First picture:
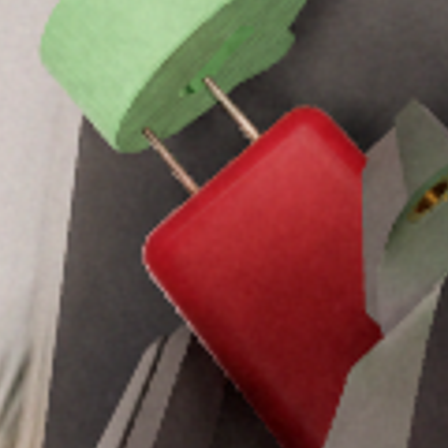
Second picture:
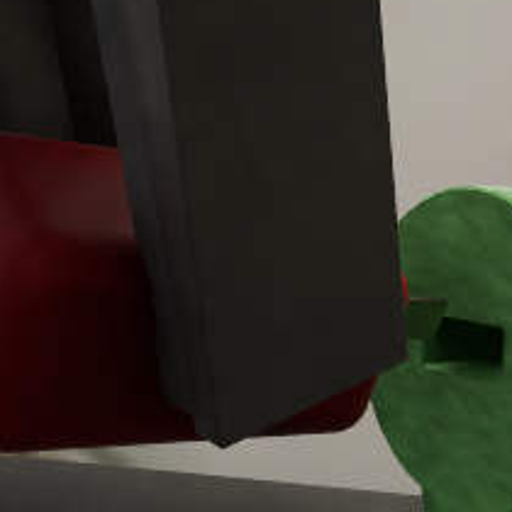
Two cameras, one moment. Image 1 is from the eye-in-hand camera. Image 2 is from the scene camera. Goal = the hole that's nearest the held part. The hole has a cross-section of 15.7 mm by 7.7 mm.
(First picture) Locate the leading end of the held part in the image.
(177, 106)
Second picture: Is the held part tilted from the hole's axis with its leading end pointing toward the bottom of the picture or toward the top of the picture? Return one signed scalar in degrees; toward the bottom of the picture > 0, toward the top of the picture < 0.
4
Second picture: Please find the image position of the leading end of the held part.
(413, 295)
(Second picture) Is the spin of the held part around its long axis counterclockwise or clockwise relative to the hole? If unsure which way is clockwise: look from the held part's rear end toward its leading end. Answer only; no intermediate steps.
Clockwise
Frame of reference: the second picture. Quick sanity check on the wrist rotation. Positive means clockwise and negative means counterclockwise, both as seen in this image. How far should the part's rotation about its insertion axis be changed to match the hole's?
-23°
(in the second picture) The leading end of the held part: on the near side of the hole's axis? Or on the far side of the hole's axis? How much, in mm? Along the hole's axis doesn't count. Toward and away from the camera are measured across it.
Far side, 6.9 mm
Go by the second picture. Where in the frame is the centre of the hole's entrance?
(461, 347)
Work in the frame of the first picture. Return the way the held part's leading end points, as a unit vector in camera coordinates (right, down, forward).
[-0.62, -0.69, 0.38]
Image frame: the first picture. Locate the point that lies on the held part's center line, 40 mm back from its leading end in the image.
(345, 303)
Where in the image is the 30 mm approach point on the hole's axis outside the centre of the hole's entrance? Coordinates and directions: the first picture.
(345, 196)
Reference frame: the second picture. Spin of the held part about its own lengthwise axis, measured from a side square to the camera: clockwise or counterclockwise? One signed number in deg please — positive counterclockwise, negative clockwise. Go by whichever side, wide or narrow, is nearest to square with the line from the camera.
-28
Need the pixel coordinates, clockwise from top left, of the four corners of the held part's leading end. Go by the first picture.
(139, 130), (207, 72), (213, 83), (147, 139)
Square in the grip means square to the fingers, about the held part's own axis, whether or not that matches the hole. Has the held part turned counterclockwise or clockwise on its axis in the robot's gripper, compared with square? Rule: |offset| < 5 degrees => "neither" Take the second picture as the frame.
Clockwise
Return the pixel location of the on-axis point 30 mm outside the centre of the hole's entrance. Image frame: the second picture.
(279, 369)
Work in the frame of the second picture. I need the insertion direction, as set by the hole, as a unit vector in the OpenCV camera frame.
[0.73, 0.07, 0.68]
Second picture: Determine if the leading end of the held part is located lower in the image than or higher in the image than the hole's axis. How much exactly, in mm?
Higher, 7.8 mm
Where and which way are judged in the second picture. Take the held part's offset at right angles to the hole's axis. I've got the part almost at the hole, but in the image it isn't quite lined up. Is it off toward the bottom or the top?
top
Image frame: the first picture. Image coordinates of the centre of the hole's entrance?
(217, 61)
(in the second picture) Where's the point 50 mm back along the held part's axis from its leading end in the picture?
(75, 285)
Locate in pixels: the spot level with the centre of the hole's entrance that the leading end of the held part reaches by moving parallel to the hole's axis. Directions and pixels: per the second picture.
(423, 294)
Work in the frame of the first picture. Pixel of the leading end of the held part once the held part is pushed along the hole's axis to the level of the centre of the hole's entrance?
(169, 98)
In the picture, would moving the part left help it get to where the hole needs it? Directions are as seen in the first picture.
No
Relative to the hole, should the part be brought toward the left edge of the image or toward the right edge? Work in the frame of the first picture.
It should be brought toward the right edge.
